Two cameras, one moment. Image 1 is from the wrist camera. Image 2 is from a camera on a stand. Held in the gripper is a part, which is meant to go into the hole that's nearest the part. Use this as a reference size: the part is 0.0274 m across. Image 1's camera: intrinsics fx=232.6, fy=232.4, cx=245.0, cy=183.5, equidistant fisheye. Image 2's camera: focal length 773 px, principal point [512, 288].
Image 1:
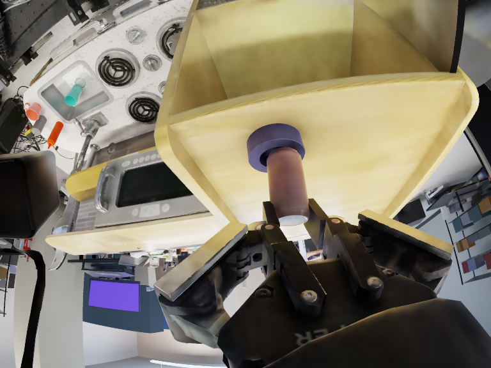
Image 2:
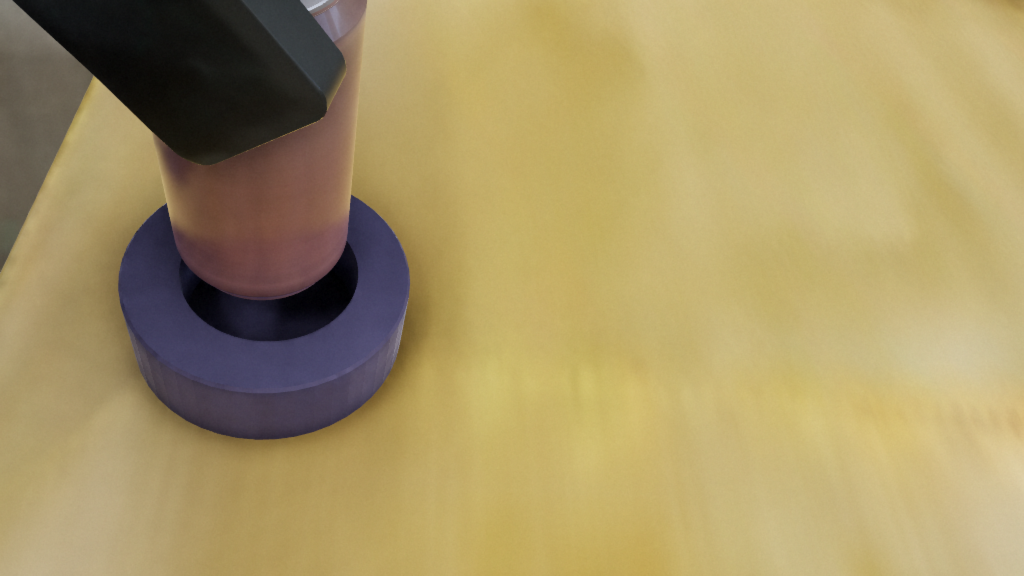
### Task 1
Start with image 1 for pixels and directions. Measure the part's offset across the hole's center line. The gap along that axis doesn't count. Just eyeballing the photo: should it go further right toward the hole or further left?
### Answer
It should go further left.
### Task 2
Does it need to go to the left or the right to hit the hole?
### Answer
left
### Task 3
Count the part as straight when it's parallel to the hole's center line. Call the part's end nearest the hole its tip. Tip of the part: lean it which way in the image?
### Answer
Left
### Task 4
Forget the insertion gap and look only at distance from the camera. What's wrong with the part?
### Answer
Too close to the camera.
